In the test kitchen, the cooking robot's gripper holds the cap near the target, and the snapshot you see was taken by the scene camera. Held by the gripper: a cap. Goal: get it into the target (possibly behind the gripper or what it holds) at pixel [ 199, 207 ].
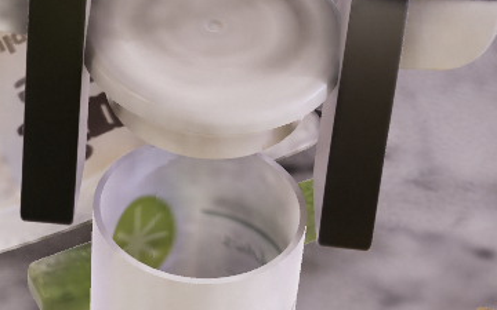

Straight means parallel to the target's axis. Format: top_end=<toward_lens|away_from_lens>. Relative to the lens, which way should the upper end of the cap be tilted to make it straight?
top_end=away_from_lens
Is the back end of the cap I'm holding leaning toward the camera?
Yes.
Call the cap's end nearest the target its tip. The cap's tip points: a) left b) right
a
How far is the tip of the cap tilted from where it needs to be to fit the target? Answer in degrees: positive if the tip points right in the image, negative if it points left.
-2°
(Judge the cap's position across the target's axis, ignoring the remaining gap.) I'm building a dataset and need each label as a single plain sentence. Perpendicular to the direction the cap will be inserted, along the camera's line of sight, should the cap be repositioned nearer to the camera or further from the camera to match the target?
It should be repositioned nearer to the camera.
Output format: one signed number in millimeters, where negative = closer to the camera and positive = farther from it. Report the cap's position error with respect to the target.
3.4
